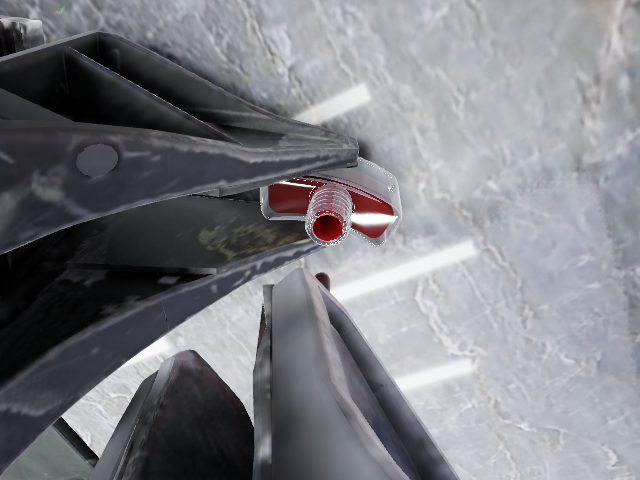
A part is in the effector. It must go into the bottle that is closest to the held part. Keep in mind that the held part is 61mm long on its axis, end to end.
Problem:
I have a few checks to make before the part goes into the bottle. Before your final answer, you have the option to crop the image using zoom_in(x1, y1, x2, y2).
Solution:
zoom_in(280, 190, 400, 310)
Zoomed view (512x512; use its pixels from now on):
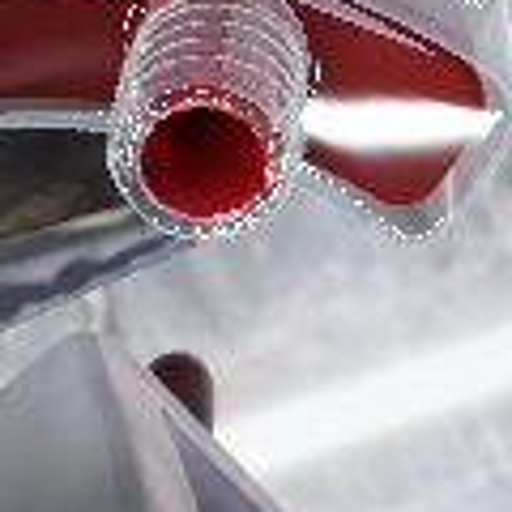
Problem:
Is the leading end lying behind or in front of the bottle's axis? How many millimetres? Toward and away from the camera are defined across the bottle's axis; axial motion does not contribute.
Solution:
Behind, 2 mm
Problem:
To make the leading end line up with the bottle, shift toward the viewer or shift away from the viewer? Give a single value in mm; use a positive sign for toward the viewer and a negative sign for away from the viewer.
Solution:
+2
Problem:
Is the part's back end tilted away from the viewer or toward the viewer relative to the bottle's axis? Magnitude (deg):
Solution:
Hard to tell from this view: probably between 19 degrees toward and 15 degrees away. A closer look or another angle would help.
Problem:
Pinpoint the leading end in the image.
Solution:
[177, 376]
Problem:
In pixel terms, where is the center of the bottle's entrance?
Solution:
[203, 163]
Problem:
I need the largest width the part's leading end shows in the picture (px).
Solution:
77 px
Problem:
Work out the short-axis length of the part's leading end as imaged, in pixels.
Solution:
64 px
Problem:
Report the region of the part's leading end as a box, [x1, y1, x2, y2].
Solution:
[139, 344, 215, 408]
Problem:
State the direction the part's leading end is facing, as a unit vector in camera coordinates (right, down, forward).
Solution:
[-0.02, -0.46, 0.89]
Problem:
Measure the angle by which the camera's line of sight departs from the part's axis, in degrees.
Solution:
32 degrees
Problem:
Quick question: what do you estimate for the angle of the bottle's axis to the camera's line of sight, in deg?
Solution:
27 degrees
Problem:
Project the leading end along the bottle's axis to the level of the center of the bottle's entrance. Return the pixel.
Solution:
[201, 192]
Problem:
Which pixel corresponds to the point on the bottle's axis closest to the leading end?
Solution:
[178, 343]
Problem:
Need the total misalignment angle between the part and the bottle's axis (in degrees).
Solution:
5 degrees
